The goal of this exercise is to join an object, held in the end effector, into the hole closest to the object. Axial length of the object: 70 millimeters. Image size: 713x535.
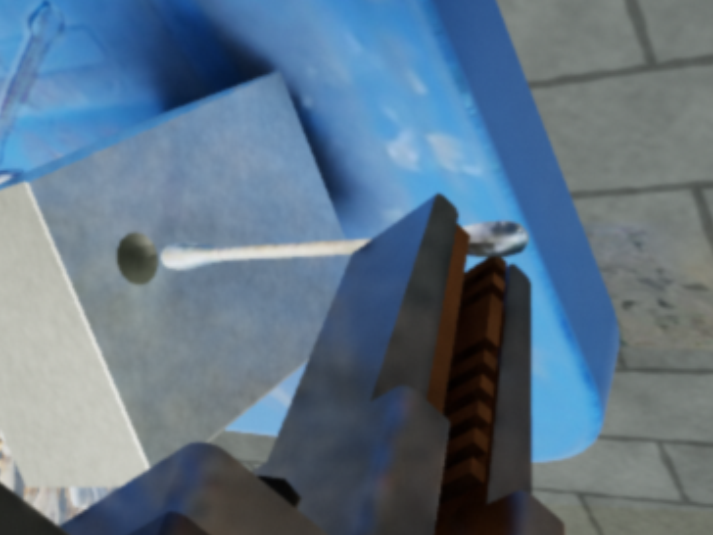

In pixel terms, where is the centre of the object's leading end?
(165, 256)
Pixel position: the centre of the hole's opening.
(137, 258)
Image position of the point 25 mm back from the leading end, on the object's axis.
(267, 251)
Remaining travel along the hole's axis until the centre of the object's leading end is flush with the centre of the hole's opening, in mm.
1.3 mm
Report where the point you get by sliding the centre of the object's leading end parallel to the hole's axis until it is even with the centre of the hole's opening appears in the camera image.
(160, 257)
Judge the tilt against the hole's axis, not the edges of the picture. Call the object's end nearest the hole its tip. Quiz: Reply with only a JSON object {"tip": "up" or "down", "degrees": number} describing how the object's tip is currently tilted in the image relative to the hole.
{"tip": "up", "degrees": 6}
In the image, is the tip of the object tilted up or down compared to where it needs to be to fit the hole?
up
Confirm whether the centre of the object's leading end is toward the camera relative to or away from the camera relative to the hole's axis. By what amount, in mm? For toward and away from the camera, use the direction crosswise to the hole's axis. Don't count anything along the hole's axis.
5.1 mm away
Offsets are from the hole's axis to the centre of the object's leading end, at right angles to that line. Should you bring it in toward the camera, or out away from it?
In toward the camera
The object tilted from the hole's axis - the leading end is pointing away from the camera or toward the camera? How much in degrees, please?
4 degrees away
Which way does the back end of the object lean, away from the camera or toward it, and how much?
Toward the camera, 4 degrees.
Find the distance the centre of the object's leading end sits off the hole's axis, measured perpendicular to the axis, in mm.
5.1
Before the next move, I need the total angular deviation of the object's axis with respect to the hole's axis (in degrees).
7
